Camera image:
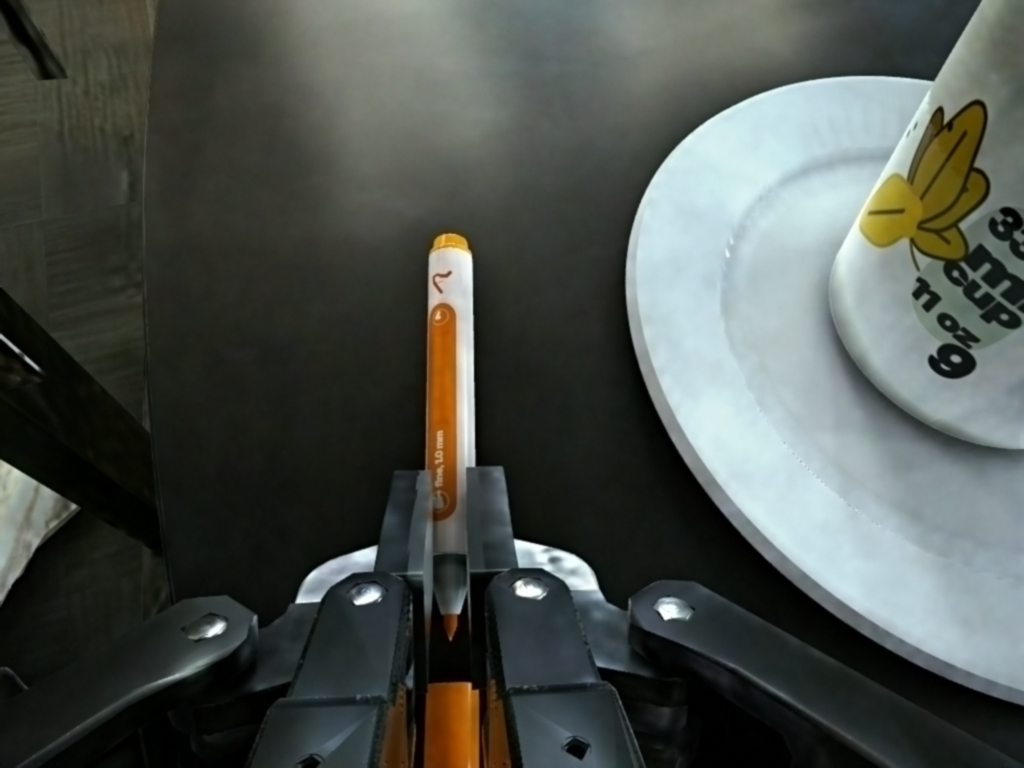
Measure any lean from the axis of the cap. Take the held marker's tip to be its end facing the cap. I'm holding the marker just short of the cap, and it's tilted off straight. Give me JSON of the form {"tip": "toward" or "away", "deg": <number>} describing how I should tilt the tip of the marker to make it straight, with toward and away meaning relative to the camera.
{"tip": "toward", "deg": 5}
